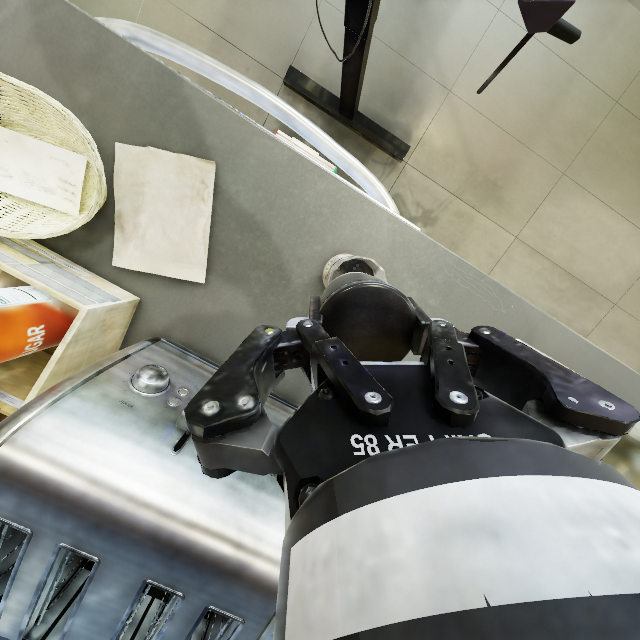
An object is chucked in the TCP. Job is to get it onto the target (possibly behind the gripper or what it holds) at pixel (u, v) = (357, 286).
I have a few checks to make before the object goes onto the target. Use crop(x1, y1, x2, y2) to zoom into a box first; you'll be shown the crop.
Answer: crop(260, 230, 400, 370)
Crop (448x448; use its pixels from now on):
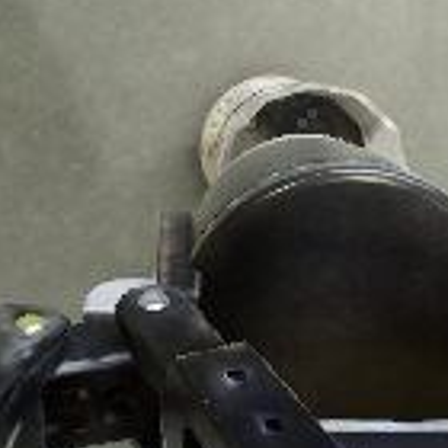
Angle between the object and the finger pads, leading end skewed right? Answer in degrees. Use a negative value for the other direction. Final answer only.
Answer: 1
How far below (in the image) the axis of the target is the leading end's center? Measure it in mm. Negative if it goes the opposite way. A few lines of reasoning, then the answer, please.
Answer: Leading end at (299,239), target at (313,180)
Gap along the axis ≈ 21.1 mm
Pushed straight on, it lands at (290,225)
Its miss has a component of 45.6 px down in the image
Scale that way ≈ 3.82 px/mm
Offset = 45.6 / 3.82 = 11.9 mm
Answer: 11.9
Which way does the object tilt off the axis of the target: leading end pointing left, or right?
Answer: Left
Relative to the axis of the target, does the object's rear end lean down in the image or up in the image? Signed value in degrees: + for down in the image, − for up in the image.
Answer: 9
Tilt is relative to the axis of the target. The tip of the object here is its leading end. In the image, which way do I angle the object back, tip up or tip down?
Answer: Tip down
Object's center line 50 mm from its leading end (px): (336,328)
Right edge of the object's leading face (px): (405,238)
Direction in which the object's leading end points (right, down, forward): [-0.01, -0.38, 0.93]
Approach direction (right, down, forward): [0.02, -0.23, 0.97]
